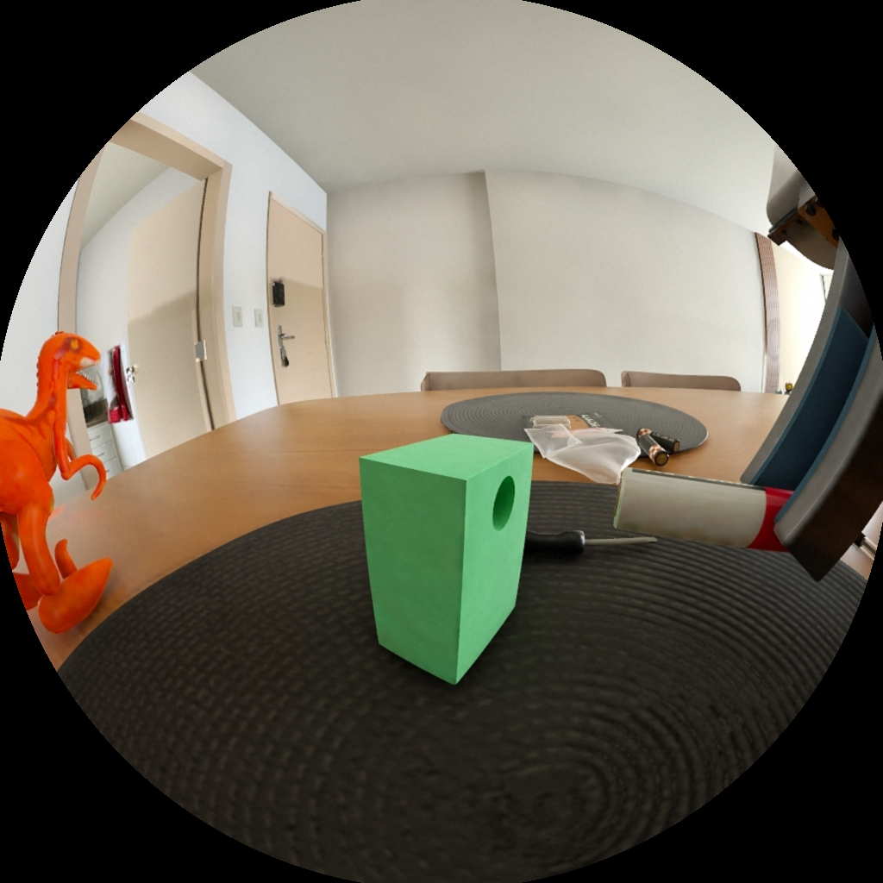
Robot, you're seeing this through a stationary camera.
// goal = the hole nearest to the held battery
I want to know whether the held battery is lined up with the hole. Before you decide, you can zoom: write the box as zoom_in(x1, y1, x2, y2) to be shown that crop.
zoom_in(340, 300, 790, 750)
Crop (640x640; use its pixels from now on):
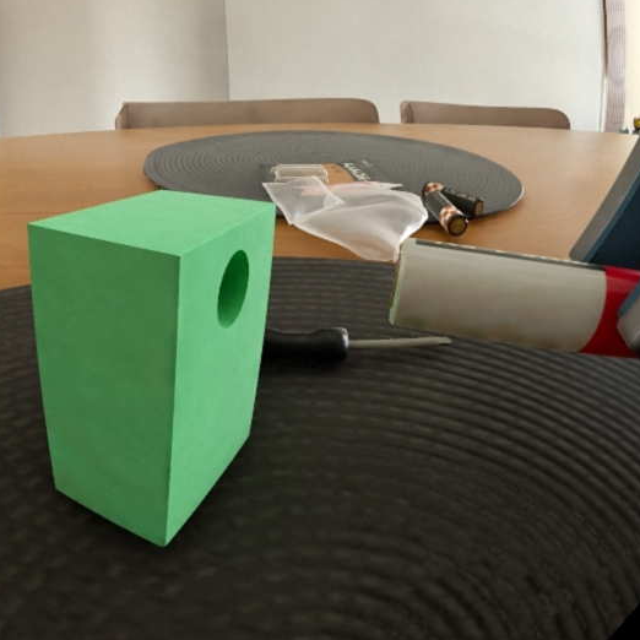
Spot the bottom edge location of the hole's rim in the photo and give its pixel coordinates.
(225, 328)
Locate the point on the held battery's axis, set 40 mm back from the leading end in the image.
(608, 311)
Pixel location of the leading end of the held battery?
(394, 280)
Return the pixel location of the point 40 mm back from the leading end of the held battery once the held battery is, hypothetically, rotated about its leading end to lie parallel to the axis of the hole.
(609, 309)
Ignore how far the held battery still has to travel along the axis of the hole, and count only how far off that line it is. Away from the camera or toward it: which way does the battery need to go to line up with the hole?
away
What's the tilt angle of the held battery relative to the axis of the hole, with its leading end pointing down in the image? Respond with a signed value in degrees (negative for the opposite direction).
0
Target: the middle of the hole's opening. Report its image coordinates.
(234, 289)
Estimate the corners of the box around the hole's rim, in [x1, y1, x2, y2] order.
[217, 249, 249, 328]
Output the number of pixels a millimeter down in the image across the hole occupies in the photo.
5.4
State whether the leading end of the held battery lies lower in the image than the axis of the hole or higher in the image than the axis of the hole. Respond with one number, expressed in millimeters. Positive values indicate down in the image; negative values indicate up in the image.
-6.4
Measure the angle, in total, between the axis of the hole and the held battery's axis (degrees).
1 degree
